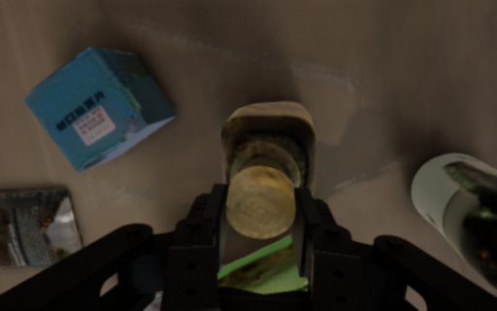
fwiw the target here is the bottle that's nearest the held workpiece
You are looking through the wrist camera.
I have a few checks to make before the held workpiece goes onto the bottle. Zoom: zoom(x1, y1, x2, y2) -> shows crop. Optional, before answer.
zoom(220, 130, 330, 240)
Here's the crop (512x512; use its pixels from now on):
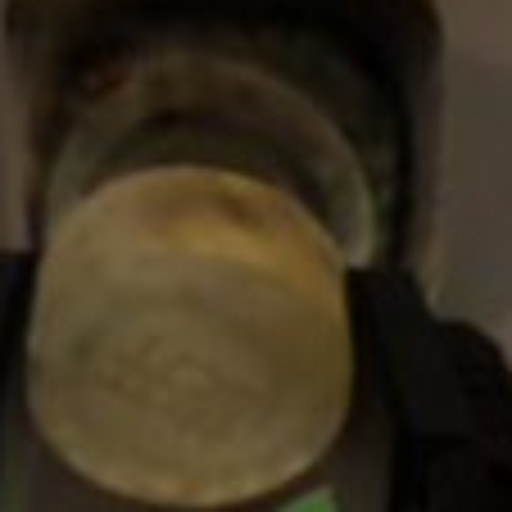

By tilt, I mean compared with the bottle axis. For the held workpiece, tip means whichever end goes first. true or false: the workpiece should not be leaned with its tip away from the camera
false

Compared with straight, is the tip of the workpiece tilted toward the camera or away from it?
The tip is tilted 14° toward the camera.

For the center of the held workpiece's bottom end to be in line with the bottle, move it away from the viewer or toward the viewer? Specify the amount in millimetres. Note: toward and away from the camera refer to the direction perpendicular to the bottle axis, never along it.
Toward, 0.3 mm

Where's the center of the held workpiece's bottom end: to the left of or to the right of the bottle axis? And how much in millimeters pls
Right, 0.3 mm

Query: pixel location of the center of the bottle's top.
(192, 268)

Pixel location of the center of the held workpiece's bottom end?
(190, 293)

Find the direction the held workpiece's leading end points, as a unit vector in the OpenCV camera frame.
[0.01, -0.47, 0.88]

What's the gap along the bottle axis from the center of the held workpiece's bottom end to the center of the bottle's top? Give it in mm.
6.6 mm

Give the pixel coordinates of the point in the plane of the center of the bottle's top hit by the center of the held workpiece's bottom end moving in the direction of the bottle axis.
(195, 272)
